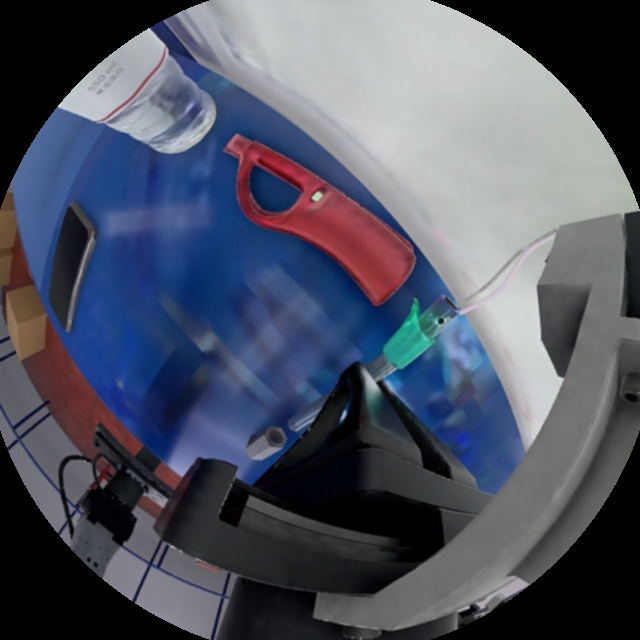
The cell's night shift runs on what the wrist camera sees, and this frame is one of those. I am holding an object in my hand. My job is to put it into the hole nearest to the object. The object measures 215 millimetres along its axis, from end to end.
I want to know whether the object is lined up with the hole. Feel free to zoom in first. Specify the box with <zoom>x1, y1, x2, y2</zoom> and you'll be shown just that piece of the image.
<zoom>240, 380, 340, 480</zoom>
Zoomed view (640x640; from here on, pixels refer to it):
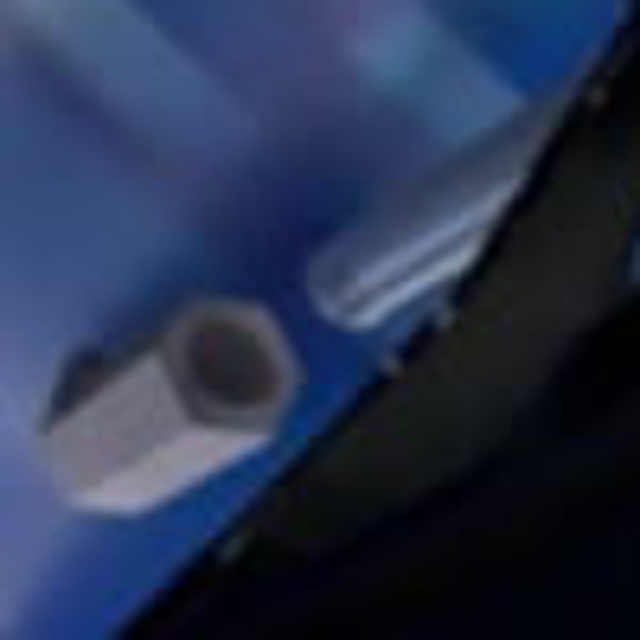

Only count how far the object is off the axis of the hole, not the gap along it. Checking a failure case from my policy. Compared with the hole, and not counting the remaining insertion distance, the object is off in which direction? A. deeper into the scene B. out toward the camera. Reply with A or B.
A
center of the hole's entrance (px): [231, 365]
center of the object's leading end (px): [339, 292]
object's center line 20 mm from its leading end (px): [430, 233]
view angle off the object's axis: 34 degrees
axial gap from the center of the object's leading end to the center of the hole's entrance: 21.3 mm
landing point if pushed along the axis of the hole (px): [257, 349]
